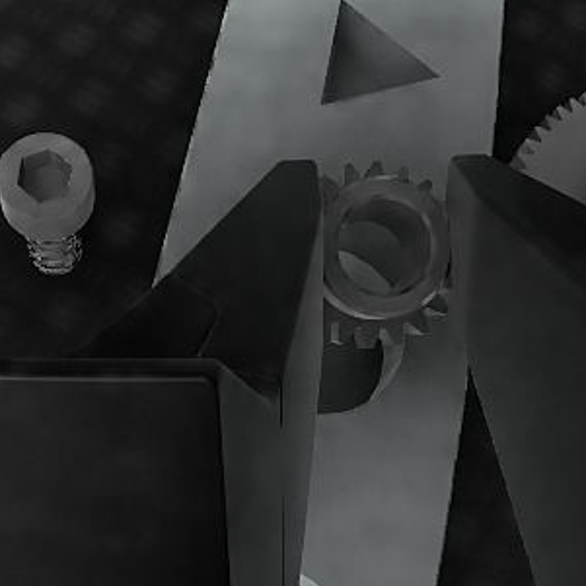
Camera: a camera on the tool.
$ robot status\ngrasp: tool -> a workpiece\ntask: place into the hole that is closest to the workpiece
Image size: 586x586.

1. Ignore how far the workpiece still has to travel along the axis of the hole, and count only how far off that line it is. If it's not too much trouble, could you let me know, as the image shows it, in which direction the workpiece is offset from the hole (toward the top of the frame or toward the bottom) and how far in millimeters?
Toward the top of the frame, 6.2 mm

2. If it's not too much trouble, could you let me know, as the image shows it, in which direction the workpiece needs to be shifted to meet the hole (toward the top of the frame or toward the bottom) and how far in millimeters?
Toward the bottom of the frame, 6.2 mm

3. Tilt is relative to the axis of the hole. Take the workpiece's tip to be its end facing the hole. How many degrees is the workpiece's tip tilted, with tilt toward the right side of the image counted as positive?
7°

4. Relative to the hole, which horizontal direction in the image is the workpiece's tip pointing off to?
Right

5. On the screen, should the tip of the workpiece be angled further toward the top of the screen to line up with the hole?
No

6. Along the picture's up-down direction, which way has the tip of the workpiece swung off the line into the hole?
Upward

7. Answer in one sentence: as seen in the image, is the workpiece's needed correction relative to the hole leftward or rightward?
Its needed correction is leftward.
